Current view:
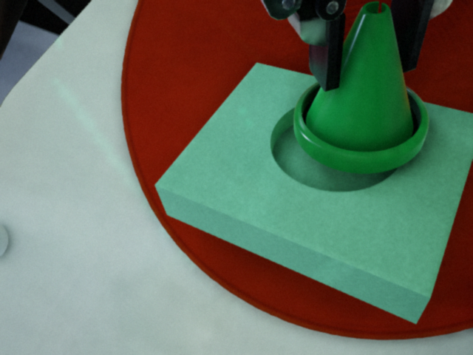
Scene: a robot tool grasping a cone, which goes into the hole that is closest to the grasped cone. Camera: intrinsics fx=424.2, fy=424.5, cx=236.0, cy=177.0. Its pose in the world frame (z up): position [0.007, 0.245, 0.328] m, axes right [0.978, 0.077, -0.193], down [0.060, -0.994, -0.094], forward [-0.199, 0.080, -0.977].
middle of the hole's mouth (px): [335, 140]
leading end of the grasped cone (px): [357, 126]
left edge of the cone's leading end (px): [294, 120]
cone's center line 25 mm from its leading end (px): [363, 90]
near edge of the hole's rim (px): [329, 191]
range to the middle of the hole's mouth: 24.3 cm
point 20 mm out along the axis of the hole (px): [338, 112]
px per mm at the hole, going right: 1.8
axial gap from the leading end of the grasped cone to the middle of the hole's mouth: 4 mm
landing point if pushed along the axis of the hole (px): [356, 131]
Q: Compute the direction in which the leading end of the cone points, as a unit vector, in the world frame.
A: [-0.01, -0.57, -0.82]
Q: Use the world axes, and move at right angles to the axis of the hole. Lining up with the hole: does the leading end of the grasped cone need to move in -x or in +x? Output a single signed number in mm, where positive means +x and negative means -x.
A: -11
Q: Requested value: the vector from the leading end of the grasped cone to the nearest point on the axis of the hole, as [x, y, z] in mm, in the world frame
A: [-11.3, -6.0, 4.1]
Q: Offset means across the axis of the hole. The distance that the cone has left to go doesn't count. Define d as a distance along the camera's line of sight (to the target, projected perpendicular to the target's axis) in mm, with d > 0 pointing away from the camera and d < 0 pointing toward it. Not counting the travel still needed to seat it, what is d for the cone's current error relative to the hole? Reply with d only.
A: 8
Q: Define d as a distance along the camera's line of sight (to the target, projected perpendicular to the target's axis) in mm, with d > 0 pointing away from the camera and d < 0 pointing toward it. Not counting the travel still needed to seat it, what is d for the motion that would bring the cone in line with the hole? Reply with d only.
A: -8
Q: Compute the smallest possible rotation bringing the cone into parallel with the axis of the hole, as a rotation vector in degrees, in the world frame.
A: [0, -1, 0]
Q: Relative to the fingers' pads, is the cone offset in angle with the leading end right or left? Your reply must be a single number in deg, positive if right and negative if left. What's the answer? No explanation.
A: 0
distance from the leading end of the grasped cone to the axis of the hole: 13 mm
